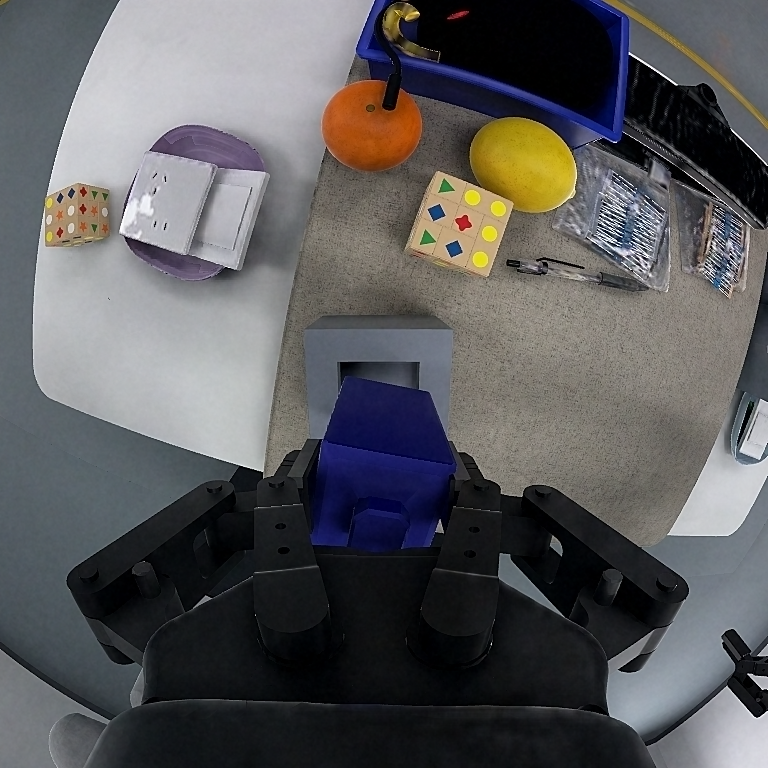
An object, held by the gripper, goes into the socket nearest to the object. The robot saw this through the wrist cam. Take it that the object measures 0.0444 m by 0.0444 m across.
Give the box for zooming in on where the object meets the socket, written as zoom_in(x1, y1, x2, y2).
zoom_in(210, 280, 520, 590)
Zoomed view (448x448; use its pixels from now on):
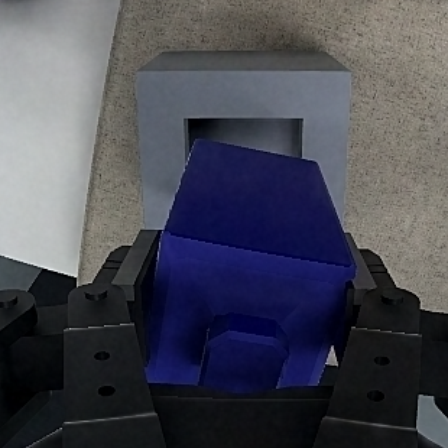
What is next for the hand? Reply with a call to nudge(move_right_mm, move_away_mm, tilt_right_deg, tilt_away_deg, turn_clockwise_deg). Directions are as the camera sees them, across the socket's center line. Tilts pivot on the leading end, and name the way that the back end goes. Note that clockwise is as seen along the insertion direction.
nudge(-0.7, -0.3, 0, 0, -12)
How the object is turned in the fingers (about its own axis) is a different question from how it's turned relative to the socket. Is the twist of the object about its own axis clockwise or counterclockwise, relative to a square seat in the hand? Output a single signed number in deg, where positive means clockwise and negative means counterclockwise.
10.9
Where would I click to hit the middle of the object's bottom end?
x=245, y=206
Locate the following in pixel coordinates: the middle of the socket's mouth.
x=243, y=174
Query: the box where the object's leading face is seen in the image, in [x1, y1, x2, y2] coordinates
[175, 136, 318, 269]
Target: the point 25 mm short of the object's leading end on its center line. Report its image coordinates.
x=244, y=236
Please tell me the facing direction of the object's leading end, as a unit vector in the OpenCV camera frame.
[0.00, -0.29, 0.96]
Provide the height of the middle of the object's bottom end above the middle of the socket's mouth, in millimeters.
34.6 mm
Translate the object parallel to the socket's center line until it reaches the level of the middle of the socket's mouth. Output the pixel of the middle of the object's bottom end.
x=245, y=175
